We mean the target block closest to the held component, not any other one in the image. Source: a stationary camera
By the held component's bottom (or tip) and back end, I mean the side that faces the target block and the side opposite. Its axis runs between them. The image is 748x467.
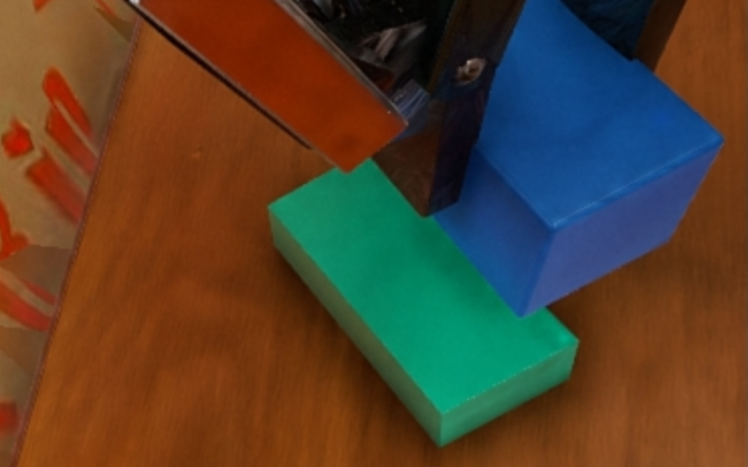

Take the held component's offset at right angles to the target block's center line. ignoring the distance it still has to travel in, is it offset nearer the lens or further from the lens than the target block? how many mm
further from the lens, 11 mm

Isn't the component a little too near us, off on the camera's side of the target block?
No

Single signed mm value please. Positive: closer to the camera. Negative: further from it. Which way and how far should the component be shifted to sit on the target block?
11

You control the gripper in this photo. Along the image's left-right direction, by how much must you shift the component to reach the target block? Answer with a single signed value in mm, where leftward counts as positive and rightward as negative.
+12 mm

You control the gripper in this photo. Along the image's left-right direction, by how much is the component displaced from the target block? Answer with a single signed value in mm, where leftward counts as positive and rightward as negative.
-12 mm

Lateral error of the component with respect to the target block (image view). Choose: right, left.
Right

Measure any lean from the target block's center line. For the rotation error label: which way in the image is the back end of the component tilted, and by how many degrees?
Right, 4°

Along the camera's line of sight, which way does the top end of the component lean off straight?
Toward the camera

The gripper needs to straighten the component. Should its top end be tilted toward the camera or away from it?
away
